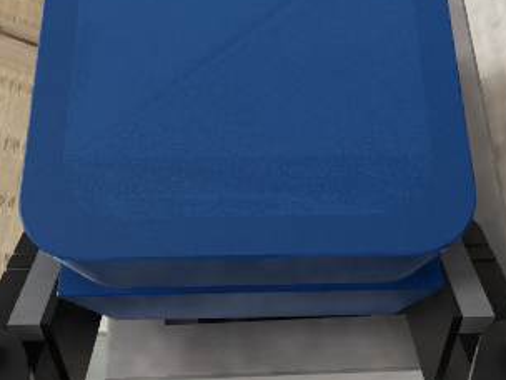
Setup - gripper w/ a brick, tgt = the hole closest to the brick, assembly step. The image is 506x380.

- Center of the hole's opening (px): [294, 189]
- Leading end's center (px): [252, 184]
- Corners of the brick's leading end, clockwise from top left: [129, 72], [371, 68], [394, 314], [113, 320]
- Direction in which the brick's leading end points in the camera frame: [0.00, 0.32, 0.95]
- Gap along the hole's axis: 5.6 mm
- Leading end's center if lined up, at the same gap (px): [292, 180]
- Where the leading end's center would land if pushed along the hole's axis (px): [255, 193]
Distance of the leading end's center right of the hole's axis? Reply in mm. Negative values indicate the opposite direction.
-9.6
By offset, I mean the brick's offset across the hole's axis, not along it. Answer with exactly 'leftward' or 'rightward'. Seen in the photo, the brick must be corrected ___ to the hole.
rightward
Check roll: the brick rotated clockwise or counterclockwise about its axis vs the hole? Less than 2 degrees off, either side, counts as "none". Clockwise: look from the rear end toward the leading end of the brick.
none
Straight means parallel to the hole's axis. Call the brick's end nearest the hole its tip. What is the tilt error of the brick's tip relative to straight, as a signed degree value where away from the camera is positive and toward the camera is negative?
+4°
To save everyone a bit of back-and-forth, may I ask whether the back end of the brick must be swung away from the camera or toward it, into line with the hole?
Away
